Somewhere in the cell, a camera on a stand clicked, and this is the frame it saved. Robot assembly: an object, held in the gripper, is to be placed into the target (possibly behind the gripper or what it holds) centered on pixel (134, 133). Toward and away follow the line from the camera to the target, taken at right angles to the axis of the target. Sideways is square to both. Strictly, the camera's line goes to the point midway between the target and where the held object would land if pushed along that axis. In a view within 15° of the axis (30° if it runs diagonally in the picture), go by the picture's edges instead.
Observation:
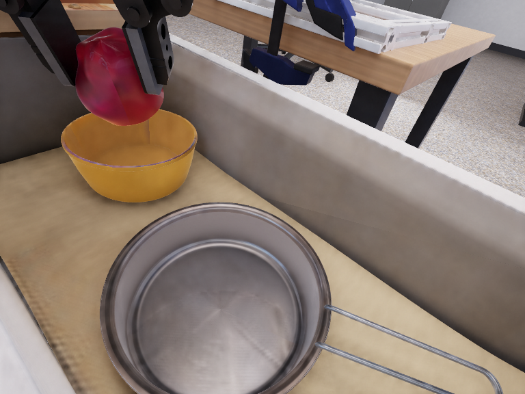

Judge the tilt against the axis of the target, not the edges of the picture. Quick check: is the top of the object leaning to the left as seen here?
Yes.
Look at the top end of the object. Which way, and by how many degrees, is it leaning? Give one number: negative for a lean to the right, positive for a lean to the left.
+9°
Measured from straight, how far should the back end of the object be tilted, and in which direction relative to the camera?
31°, away from the camera
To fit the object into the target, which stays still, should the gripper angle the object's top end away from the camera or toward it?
Angle the top end 31 degrees away from the camera.
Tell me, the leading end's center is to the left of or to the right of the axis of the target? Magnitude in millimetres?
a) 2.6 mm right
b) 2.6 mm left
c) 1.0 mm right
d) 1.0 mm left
d
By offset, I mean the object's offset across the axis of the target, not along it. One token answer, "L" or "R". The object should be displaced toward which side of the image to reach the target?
R
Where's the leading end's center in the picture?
(127, 95)
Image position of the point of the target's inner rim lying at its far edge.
(130, 107)
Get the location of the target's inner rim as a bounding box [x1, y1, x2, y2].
[65, 107, 193, 166]
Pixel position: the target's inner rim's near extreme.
(138, 166)
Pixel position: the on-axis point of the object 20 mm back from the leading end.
(117, 72)
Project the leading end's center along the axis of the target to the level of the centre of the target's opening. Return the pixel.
(132, 133)
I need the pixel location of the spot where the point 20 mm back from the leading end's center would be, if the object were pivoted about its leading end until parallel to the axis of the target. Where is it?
(122, 60)
